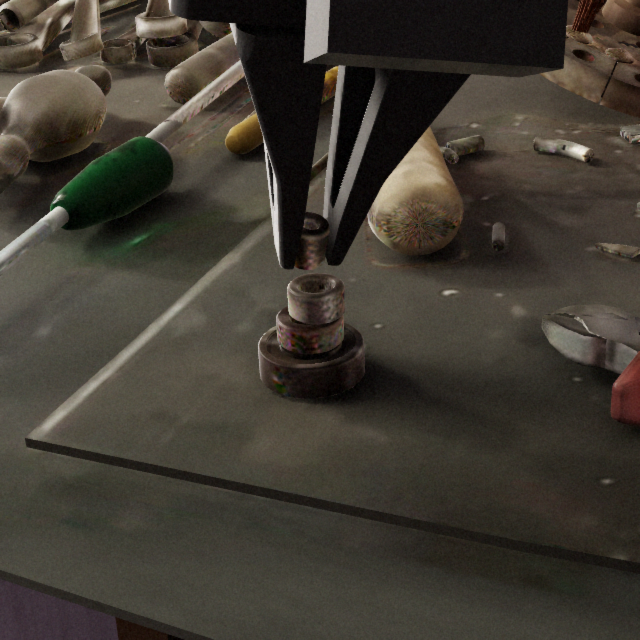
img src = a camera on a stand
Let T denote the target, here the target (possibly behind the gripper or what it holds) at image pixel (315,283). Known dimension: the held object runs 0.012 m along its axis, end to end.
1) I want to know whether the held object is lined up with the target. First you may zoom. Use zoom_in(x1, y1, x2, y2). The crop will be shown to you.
zoom_in(240, 190, 370, 320)
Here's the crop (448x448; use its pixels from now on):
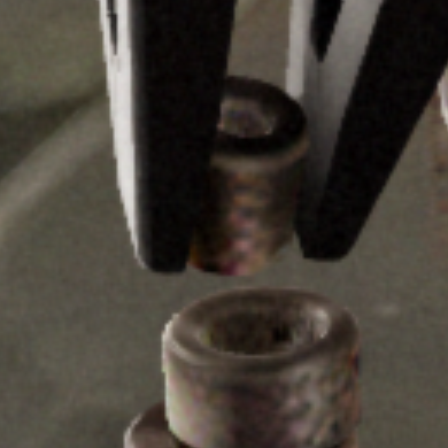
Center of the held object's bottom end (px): (222, 236)
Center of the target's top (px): (260, 323)
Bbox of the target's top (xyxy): [162, 281, 359, 367]
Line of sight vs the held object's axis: 52.1 degrees
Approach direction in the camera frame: [0.04, 0.89, 0.46]
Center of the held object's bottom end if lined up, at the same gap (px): (256, 234)
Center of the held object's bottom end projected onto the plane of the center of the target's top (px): (227, 325)
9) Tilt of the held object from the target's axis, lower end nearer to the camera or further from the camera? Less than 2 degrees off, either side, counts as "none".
Further
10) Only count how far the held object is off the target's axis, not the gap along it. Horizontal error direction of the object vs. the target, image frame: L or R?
L
